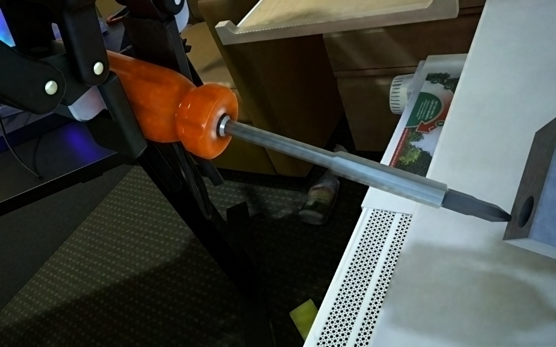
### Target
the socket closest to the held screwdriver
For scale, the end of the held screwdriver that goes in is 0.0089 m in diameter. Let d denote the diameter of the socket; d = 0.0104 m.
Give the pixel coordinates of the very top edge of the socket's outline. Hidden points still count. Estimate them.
[531, 195]

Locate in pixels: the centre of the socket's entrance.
[525, 211]

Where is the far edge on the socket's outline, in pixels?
[521, 210]

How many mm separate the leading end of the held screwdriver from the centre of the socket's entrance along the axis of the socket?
1 mm

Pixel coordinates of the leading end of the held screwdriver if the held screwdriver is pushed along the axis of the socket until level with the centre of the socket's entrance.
[515, 220]

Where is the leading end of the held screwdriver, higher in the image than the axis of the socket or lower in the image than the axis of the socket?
Lower

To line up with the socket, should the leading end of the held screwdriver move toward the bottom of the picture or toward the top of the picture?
Up

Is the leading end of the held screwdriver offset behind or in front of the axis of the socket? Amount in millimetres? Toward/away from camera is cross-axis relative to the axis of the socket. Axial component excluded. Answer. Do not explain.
8 mm behind

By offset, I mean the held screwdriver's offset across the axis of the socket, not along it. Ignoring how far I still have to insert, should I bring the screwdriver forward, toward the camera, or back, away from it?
I should bring it forward.

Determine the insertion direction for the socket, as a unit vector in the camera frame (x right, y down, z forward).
[0.91, 0.31, -0.27]

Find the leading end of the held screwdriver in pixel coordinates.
[510, 218]
